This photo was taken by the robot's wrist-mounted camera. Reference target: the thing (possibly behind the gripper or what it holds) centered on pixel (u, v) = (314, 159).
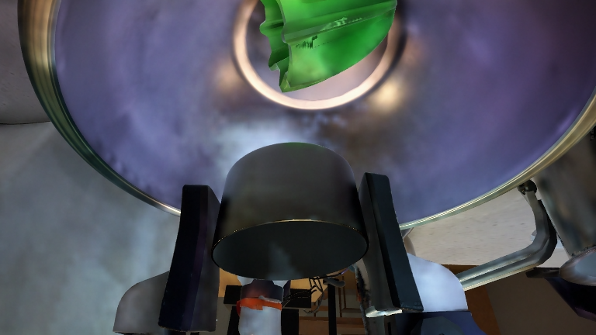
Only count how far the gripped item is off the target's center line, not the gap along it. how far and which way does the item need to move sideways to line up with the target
9 mm right

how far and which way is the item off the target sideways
9 mm left

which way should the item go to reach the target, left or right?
right

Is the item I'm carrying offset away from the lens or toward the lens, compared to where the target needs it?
It's offset toward the lens.

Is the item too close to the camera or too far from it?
Too close

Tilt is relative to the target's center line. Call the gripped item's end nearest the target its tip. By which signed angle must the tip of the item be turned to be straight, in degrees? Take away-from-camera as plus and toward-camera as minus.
-4°

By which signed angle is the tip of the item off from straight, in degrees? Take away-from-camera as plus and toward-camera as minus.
+4°

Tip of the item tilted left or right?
Left

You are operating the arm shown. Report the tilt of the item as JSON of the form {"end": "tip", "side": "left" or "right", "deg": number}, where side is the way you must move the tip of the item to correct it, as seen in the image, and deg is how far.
{"end": "tip", "side": "right", "deg": 5}
